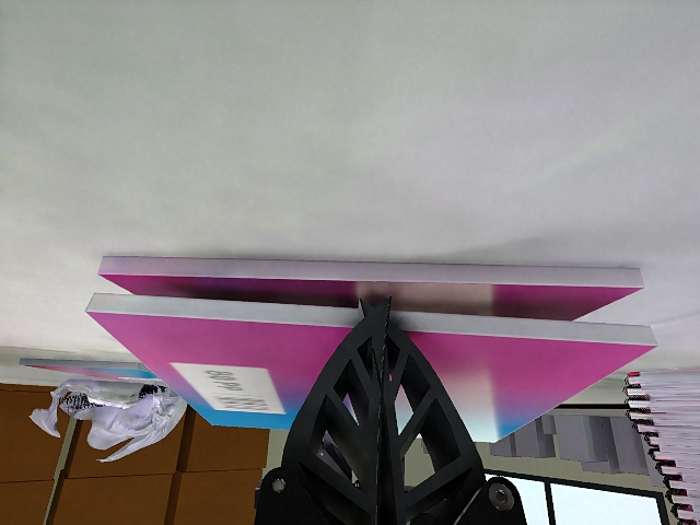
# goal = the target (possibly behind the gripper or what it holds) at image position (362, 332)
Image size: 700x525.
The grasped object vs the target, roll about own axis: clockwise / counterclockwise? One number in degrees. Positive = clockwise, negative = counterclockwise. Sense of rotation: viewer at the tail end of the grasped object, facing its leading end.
2
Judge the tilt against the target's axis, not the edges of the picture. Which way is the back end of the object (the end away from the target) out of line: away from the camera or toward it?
Toward it
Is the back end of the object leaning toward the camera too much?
Yes
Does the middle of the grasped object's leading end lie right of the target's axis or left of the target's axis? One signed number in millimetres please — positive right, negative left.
-1.1
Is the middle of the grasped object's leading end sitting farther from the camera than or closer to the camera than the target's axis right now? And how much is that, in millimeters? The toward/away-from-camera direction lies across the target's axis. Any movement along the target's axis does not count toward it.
Can't tell exactly from this view: somewhere between 11.0 mm closer and 2.0 mm farther. I'd look again from closer, or from another side.
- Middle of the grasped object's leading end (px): (359, 384)
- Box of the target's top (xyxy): [95, 273, 646, 359]
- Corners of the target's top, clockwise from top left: (95, 273), (646, 287), (488, 359), (238, 351)
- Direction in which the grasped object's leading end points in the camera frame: [0.05, -0.82, 0.58]
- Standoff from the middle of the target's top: 29.2 mm
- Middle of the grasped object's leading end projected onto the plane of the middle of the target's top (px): (360, 329)
